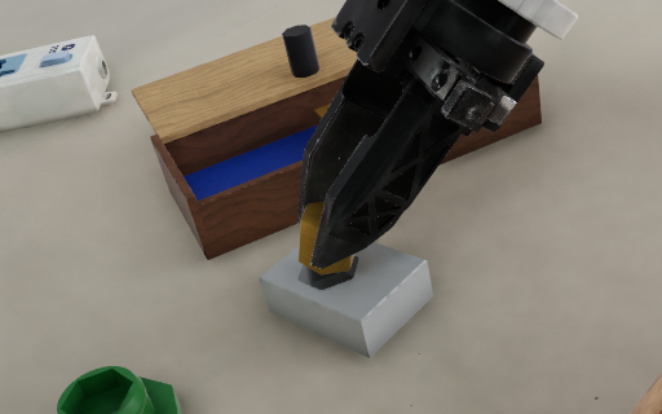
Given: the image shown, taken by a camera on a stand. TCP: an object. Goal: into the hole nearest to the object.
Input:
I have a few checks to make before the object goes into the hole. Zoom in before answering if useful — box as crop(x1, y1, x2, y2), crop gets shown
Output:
crop(280, 200, 410, 330)
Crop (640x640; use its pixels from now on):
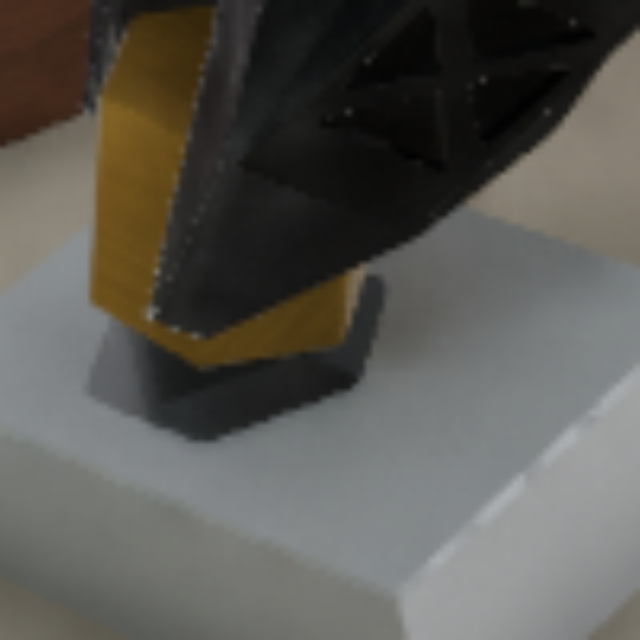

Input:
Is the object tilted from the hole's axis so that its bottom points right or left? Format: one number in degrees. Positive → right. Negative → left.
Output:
-15

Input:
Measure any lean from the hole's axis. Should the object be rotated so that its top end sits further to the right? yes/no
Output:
no

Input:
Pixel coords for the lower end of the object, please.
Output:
(228, 287)

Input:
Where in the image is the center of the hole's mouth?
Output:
(237, 337)

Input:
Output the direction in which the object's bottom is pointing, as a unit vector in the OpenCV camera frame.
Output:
[-0.06, 0.84, 0.54]

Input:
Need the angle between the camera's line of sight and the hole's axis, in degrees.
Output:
54°

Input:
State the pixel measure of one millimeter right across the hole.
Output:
12.9

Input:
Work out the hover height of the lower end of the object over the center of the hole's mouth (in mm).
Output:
4.8 mm

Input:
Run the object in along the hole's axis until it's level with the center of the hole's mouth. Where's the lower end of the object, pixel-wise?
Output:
(241, 336)

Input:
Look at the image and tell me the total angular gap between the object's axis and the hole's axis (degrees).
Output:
15°

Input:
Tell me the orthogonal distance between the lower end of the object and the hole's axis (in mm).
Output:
0.3 mm
